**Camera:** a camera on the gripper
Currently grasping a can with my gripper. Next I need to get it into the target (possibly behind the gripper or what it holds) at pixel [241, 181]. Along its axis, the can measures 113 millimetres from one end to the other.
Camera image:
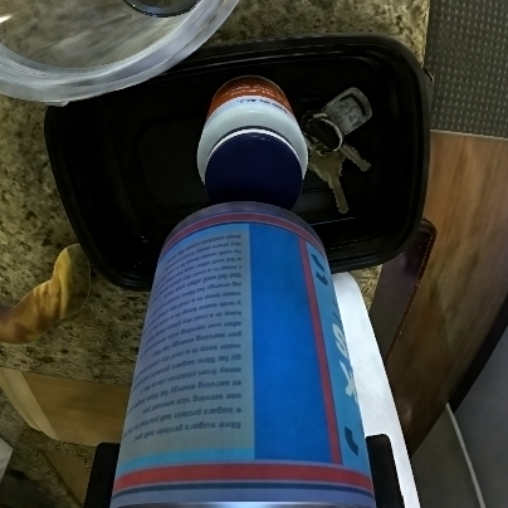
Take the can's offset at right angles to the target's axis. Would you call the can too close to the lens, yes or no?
No
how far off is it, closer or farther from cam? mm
farther, 8.8 mm
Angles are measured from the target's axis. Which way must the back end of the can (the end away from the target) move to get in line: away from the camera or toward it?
Toward it
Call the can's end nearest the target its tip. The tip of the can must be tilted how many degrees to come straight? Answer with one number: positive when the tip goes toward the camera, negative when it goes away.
-6°
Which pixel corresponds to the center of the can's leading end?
(242, 268)
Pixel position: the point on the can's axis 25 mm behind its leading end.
(243, 311)
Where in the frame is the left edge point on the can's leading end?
(160, 267)
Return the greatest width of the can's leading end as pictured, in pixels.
165
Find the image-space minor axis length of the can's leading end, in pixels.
121
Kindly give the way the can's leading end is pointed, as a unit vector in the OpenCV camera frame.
[0.02, -0.57, 0.82]
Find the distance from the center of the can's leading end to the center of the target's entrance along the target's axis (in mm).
70.4
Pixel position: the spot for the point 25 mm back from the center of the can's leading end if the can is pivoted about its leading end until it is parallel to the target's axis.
(242, 307)
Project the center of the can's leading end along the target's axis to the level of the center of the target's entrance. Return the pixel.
(243, 194)
